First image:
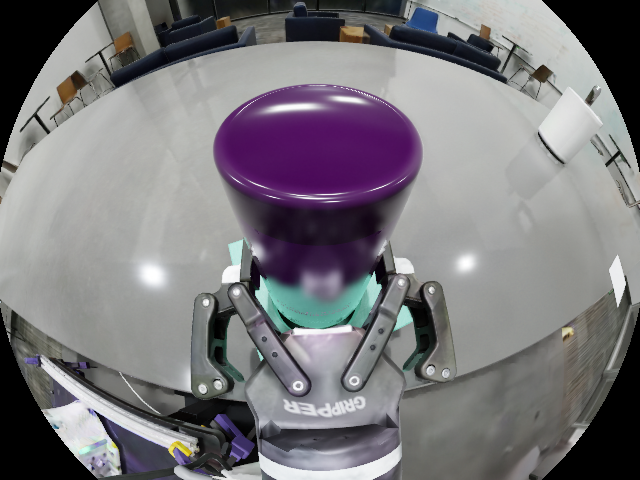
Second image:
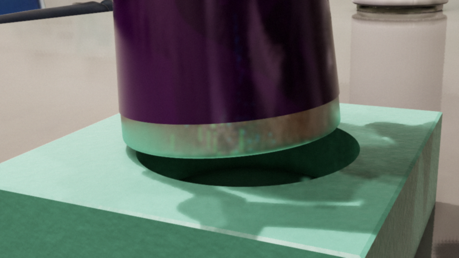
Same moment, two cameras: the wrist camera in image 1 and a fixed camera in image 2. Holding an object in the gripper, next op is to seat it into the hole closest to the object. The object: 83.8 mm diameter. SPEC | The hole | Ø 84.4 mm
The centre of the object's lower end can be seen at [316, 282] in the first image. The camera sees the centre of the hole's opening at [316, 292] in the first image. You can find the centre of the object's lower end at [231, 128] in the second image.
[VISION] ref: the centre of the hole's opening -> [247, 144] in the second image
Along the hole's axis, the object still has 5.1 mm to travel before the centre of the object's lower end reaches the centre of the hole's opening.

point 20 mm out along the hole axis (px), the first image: [316, 287]
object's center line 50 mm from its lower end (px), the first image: [316, 260]
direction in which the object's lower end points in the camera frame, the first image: [-0.02, 0.48, 0.88]
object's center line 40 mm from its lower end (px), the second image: [222, 24]
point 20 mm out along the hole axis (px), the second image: [246, 93]
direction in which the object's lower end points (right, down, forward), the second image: [0.08, 0.97, 0.23]
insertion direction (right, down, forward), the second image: [0.03, 0.96, 0.29]
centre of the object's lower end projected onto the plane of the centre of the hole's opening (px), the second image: [231, 140]
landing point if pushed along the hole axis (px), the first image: [316, 283]
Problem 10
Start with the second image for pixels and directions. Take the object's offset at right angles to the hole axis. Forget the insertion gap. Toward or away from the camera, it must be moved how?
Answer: Toward the camera
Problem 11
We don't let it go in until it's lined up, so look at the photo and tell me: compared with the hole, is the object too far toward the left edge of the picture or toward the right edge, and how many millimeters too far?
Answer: Toward the left edge, 5.9 mm
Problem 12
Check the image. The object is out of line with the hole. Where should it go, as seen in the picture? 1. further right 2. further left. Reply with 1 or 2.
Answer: 1
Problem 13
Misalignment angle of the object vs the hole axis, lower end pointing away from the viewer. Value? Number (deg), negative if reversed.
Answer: -3
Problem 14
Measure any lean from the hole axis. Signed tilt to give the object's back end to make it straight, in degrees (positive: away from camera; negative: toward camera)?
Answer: -3°
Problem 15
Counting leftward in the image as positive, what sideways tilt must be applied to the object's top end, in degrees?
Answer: -3°
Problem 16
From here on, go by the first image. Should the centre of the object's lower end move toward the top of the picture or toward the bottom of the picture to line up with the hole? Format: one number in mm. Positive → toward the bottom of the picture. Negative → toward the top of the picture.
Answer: 7.9
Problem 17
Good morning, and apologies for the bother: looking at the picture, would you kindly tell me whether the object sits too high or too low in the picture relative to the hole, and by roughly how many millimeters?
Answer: Too high, by 7.9 mm
